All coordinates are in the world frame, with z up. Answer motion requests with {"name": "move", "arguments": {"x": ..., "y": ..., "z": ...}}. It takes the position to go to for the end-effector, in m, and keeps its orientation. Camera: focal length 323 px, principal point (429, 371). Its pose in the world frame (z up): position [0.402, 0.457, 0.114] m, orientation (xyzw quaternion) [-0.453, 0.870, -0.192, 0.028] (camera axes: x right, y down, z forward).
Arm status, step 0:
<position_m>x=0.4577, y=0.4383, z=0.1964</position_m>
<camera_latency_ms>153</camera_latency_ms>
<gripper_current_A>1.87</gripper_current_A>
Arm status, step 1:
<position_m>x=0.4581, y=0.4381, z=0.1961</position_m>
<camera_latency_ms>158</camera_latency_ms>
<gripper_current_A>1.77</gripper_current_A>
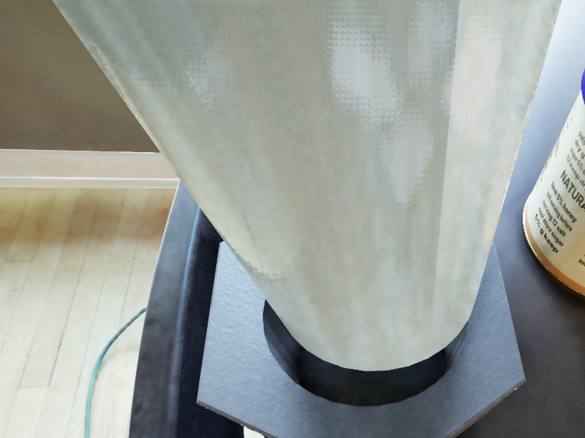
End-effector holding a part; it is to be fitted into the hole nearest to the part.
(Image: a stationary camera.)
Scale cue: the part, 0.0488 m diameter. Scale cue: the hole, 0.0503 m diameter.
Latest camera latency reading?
158 ms
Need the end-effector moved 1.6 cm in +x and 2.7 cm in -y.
{"name": "move", "arguments": {"x": 0.4741, "y": 0.4111, "z": 0.1961}}
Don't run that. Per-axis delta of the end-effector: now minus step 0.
x=0.0004, y=-0.0002, z=-0.0003
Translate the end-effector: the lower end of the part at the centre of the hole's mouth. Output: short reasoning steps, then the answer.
Now at x=0.4581, y=0.4381, z=0.1961
Move by x=-0.0037, y=0.0051, z=-0.0039
x: 0.4581 - 0.0037 = 0.4544
y: 0.4381 + 0.0051 = 0.4432
z: 0.1961 - 0.0039 = 0.1922
So: {"name": "move", "arguments": {"x": 0.4544, "y": 0.4432, "z": 0.1922}}
